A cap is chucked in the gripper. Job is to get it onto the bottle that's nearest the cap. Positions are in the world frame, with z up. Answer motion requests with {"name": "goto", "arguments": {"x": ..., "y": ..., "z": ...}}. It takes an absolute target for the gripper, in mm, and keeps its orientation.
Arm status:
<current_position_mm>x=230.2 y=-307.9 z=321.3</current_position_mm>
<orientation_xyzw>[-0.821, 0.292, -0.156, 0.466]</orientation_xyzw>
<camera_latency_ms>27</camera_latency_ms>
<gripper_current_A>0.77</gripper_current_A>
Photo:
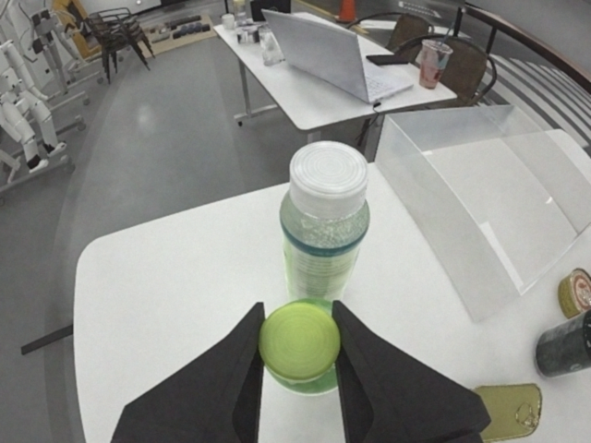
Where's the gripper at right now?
x=230.2 y=-307.9 z=321.3
